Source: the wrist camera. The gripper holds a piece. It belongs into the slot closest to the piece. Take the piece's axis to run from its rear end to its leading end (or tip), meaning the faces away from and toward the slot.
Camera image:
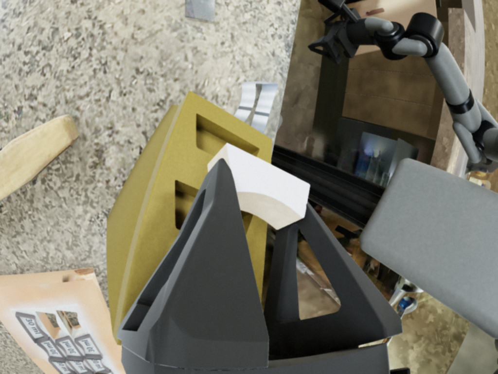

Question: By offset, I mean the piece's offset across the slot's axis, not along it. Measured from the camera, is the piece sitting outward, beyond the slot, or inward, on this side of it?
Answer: Outward

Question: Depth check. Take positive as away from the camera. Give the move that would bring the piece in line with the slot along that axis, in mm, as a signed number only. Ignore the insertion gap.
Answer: -6

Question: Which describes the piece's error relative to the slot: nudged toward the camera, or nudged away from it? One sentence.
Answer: It's nudged away from the camera.

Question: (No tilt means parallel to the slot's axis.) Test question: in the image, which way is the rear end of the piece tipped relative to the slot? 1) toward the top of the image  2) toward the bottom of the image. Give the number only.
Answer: 1

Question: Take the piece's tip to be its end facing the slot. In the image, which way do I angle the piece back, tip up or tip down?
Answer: Tip up

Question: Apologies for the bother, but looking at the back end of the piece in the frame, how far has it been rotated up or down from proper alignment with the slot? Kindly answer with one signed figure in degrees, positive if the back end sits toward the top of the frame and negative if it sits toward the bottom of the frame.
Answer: +5.1°
